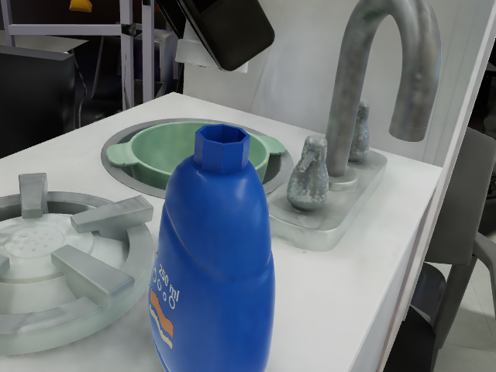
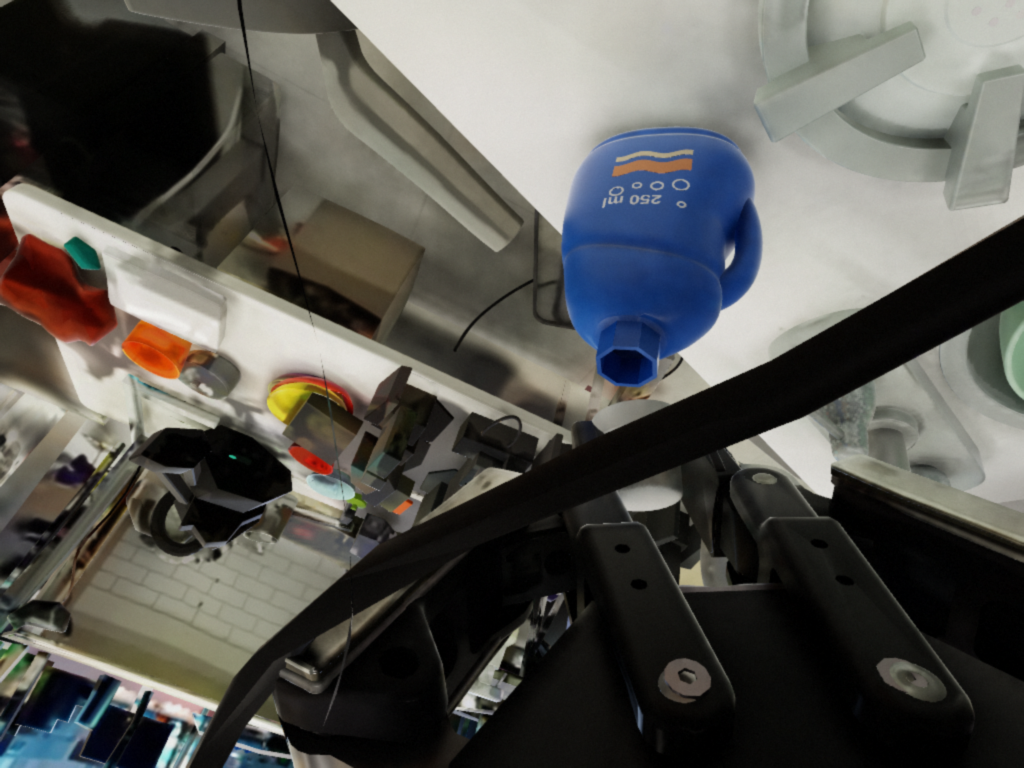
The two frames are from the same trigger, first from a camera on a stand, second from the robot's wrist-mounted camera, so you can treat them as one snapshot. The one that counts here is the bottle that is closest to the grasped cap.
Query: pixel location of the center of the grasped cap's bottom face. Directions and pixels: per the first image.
[211, 67]
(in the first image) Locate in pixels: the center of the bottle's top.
[223, 133]
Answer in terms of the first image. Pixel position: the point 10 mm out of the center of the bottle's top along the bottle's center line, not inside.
[225, 107]
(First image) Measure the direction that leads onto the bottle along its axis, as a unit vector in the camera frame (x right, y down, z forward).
[-0.09, 0.88, 0.47]
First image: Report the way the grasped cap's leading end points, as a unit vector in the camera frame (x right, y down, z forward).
[-0.15, 0.97, 0.21]
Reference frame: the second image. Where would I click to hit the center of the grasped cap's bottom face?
[636, 419]
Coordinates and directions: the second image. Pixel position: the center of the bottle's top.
[626, 367]
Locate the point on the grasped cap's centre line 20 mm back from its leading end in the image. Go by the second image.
[644, 487]
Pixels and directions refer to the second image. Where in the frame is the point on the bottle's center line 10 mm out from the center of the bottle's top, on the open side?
[622, 392]
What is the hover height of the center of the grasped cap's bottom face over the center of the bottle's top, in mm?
22.9 mm
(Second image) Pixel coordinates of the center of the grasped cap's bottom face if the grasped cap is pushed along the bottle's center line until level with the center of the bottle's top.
[644, 359]
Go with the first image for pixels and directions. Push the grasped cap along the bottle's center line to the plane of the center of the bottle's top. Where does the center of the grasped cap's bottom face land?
[207, 129]
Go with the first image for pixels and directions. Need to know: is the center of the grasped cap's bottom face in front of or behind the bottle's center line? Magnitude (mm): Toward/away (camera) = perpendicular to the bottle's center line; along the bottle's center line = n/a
Behind, 3.4 mm
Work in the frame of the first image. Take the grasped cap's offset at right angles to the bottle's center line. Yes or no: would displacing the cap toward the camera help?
Yes
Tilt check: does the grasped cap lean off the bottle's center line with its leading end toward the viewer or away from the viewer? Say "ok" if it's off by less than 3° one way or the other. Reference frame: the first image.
Toward
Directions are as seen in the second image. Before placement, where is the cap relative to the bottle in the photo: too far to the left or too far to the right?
It's too far to the right.
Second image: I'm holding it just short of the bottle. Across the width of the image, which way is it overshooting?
To the right.
